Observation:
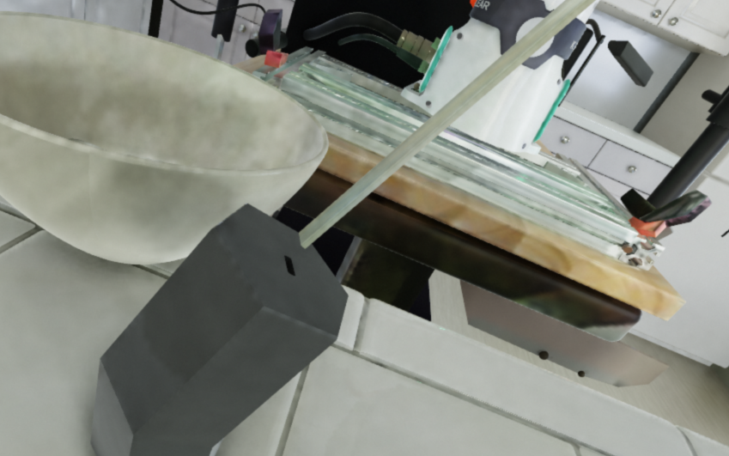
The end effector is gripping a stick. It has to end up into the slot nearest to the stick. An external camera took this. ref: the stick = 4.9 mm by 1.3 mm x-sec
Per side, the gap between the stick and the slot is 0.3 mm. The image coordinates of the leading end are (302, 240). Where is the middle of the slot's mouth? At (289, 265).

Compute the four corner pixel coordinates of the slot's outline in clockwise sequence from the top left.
(283, 254), (291, 258), (295, 276), (288, 272)

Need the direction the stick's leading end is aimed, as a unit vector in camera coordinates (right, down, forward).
[-0.74, 0.62, 0.26]

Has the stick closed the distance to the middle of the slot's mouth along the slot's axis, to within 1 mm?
No

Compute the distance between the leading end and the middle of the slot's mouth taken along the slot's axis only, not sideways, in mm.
6.5 mm

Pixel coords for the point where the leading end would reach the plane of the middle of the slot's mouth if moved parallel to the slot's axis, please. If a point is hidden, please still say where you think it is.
(281, 261)

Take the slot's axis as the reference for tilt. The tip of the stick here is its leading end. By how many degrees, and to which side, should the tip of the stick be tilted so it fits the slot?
4° to the right

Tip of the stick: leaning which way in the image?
Left

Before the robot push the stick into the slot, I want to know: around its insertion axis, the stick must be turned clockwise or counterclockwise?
Counterclockwise

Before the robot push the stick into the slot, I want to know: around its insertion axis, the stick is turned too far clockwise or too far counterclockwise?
Too far clockwise

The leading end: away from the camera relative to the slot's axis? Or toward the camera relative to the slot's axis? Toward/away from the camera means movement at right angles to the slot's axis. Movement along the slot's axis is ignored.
Toward

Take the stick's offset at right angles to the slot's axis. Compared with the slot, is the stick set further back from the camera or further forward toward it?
Further forward
